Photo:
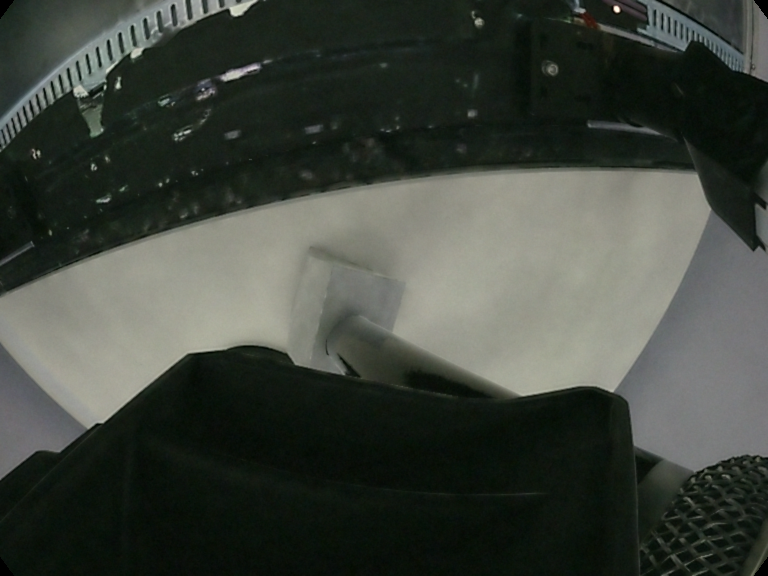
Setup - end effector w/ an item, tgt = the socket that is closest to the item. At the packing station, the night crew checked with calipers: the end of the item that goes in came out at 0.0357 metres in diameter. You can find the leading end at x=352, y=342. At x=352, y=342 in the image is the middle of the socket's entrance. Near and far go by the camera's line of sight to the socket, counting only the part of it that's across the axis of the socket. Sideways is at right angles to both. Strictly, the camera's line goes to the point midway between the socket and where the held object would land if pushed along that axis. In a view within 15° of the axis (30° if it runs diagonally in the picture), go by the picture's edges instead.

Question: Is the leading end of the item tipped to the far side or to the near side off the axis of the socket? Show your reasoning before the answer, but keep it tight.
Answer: Leading end at x=352, y=342
50 mm back along its center line: x=378, y=363
If it were straight, that would be at x=394, y=375
The difference has a component of 17.6 px to the near side
At about 1.41 px/mm, that's 17.6 / 1.41 = 12.5 mm
Its rear end leans asin(12.5 / 50) = 14° that way, so its leading end points to the far side
Answer: far side

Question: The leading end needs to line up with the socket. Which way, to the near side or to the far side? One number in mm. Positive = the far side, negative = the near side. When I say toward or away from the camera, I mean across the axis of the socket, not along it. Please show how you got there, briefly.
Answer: Leading end at x=352, y=342, socket at x=352, y=342
Gap along the axis ≈ 5.8 mm
Pushed straight in, it lands at x=348, y=339
Its miss has a component of 5.0 px to the near side
Scale that way ≈ 1.23 px/mm
Offset = 5.0 / 1.23 = 4.1 mm
Answer: 4.1

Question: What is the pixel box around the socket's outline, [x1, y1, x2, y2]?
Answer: [325, 315, 377, 369]

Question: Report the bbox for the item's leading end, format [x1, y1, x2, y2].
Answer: [326, 315, 378, 367]

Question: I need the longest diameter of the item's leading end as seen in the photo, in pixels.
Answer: 53 px

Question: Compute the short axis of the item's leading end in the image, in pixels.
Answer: 50 px

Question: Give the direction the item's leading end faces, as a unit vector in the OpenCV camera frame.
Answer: [-0.35, -0.07, 0.93]

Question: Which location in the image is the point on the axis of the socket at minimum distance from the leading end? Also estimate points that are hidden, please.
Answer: x=356, y=345

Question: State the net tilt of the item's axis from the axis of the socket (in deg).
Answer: 15°
